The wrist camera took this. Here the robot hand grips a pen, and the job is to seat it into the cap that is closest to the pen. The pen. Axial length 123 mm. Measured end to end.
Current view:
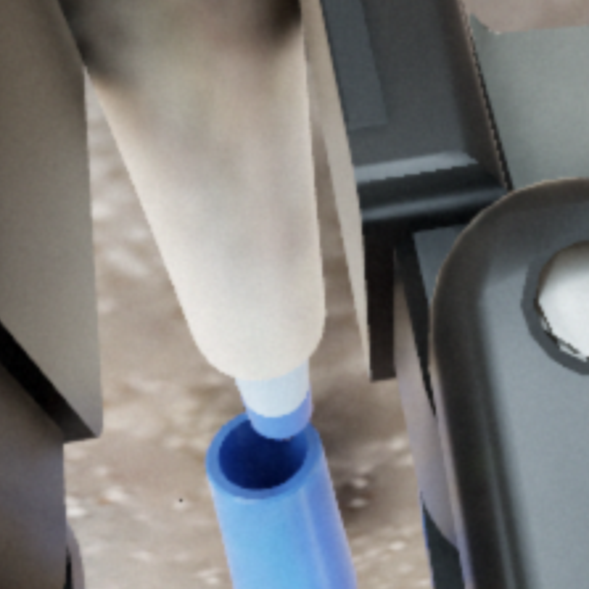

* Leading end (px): (286, 434)
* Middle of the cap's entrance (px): (263, 451)
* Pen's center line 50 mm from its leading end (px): (229, 190)
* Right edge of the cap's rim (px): (307, 439)
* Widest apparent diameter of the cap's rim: 93 px
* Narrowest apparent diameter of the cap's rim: 72 px
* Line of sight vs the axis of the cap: 38 deg
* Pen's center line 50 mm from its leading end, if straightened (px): (213, 108)
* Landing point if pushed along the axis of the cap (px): (288, 445)
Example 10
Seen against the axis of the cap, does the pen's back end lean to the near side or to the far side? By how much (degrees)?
Near side, 13 deg
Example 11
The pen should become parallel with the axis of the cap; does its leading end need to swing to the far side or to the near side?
Near side
